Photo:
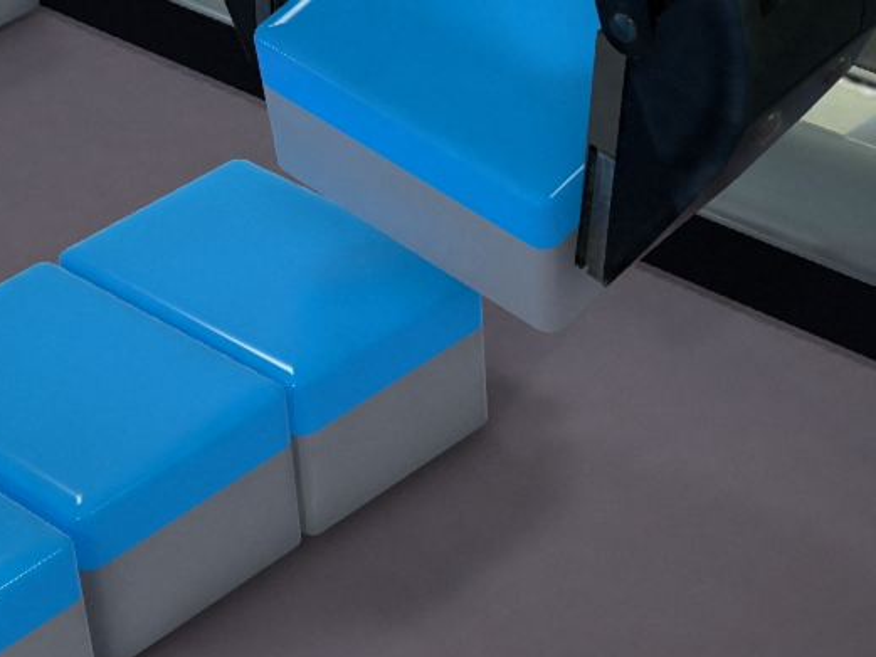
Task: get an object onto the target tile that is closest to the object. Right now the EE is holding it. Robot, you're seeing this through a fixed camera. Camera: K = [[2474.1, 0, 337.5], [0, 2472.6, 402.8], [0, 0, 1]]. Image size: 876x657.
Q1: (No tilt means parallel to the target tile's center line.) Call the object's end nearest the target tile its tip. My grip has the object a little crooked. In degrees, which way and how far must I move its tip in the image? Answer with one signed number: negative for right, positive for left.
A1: 3°
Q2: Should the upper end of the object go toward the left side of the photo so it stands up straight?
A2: No
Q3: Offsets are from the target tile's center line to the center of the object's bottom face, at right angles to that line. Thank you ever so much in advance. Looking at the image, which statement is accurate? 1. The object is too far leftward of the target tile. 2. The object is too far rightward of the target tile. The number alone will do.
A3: 2
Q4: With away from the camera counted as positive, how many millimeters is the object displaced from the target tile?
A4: 1.4 mm
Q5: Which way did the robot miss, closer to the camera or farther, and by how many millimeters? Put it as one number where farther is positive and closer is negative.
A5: +1.4 mm
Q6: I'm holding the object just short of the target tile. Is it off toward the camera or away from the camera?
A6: It's off away from the camera.
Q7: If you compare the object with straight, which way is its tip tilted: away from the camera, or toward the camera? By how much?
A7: Away from the camera, 17 degrees
